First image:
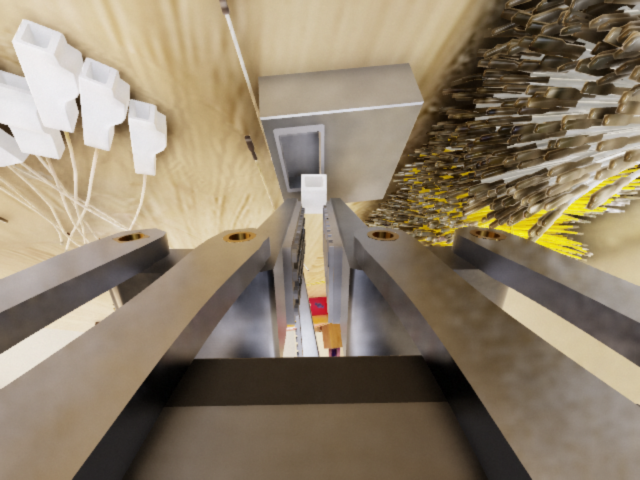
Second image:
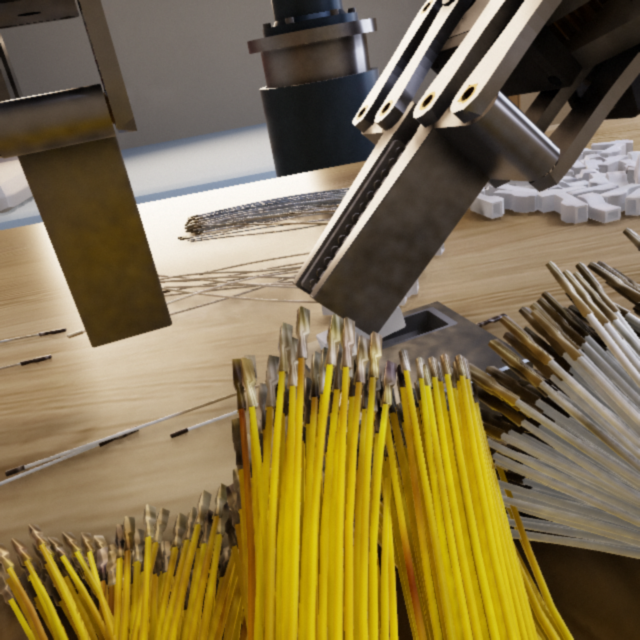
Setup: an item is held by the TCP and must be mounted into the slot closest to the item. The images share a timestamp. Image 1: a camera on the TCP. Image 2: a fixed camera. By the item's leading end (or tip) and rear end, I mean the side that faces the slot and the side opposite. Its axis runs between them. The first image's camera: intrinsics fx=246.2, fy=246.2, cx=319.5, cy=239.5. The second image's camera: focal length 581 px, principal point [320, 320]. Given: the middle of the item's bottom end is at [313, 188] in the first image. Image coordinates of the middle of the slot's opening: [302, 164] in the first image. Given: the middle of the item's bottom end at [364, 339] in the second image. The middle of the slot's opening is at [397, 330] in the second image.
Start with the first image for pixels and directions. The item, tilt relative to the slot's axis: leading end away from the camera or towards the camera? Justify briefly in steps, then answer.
If it were straight, the item would be seen about 56° from end-on
It's seen about 65° from end-on
Its rear end leans 65 - 56 = 9° away from the camera, so its leading end points towards the camera
Answer: towards

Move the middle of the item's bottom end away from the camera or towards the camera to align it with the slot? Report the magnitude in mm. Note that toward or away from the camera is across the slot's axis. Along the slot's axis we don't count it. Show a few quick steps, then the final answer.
The first image: leading end at [313, 188], slot at [302, 164]
The second image: leading end at [364, 339], slot at [397, 330]
Let g be the gap along the axis, d the offset away from the first image's camera, and s the offset to the right in the first image
s ≈ 3.2 mm
In the first image it looks 10.7 mm out along the axis: 0.77 g + 0.64 d - 0.01 s = 10.7
In the second image it looks -1.7 mm out along the axis: 0.89 g - 0.2 d - 0.41 s = -1.7
Solving: g = 2.6 mm, d = 13.6 mm
Answer: towards, 13.6 mm
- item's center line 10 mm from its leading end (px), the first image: [313, 210]
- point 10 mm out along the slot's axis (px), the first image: [305, 185]
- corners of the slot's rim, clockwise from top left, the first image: [278, 135], [320, 131], [321, 185], [289, 188]
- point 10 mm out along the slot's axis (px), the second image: [394, 303]
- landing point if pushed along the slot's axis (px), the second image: [365, 347]
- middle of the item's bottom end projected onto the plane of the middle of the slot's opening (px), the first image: [313, 183]

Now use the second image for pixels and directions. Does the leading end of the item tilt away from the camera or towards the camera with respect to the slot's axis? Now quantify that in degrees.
towards, 3 degrees

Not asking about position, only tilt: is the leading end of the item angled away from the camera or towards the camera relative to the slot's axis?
towards
